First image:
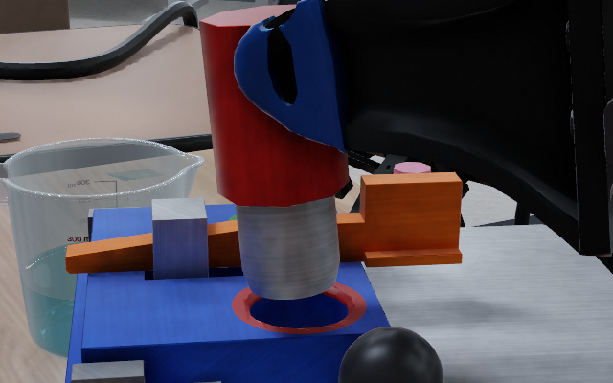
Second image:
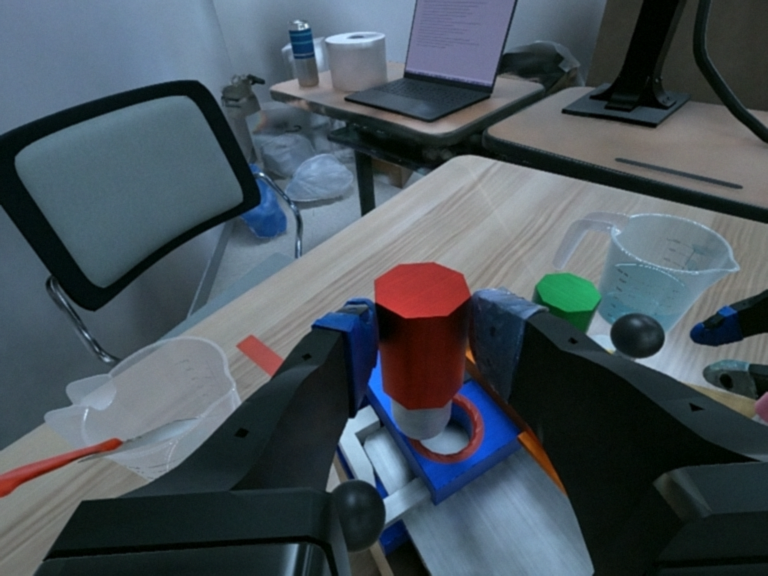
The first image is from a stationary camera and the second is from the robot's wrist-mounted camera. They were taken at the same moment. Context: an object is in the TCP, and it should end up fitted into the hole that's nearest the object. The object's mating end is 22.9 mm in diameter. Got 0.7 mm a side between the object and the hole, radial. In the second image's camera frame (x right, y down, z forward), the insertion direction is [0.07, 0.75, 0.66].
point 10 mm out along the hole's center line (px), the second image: (444, 410)

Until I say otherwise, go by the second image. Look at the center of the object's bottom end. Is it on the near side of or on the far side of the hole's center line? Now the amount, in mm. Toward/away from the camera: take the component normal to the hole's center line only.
3.4 mm to the near side

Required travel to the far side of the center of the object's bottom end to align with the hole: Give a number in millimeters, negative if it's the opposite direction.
3.4
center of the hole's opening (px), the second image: (443, 423)
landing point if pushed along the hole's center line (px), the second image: (420, 429)
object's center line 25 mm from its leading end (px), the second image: (420, 374)
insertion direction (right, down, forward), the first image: [-0.01, 0.94, 0.33]
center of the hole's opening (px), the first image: (299, 304)

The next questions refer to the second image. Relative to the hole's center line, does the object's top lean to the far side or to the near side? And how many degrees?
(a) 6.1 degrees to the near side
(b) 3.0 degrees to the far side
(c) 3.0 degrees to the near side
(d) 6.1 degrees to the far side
d

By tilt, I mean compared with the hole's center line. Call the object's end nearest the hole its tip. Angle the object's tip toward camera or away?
away
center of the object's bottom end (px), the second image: (420, 417)
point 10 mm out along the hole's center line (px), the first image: (299, 266)
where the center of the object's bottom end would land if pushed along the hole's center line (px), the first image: (292, 321)
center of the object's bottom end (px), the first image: (292, 283)
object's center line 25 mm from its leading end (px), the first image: (283, 182)

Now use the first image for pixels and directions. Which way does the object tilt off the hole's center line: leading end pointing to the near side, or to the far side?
near side

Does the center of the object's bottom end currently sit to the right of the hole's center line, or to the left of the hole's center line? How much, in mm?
1.5 mm left

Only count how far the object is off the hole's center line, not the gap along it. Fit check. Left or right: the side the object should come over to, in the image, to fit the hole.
Right
